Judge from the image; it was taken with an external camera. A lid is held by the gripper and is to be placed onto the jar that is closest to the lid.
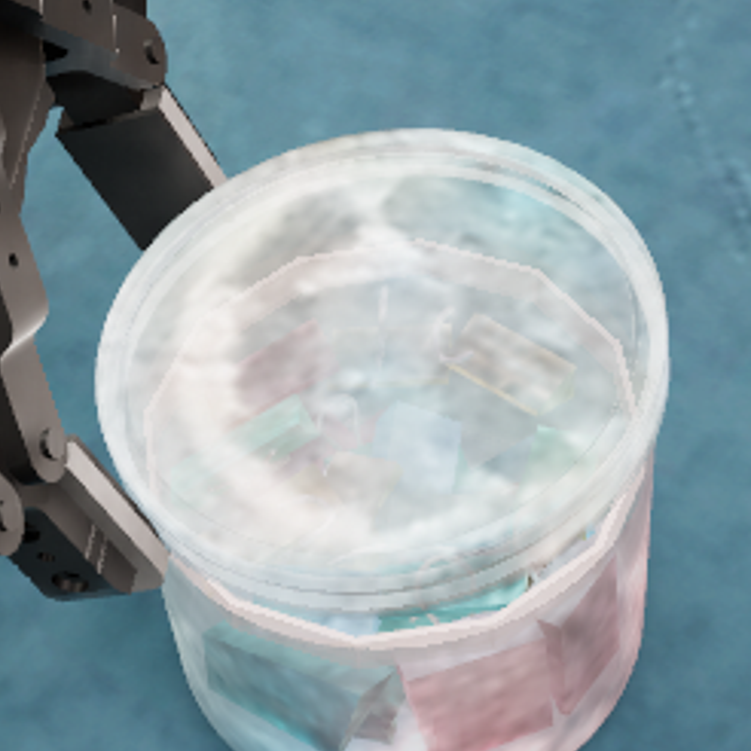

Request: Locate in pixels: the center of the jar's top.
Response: (390, 429)
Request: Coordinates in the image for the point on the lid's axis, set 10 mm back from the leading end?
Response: (376, 345)
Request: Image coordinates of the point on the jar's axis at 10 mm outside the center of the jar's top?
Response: (386, 395)
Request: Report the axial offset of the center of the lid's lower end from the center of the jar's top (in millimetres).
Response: 12.5 mm
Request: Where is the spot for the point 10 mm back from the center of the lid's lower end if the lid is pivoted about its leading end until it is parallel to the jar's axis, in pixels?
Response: (380, 345)
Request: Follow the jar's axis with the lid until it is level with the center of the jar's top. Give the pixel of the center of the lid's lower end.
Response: (388, 422)
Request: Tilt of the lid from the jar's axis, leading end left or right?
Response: right
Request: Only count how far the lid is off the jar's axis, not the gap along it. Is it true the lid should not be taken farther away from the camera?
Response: Yes
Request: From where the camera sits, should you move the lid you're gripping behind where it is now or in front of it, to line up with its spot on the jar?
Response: In front
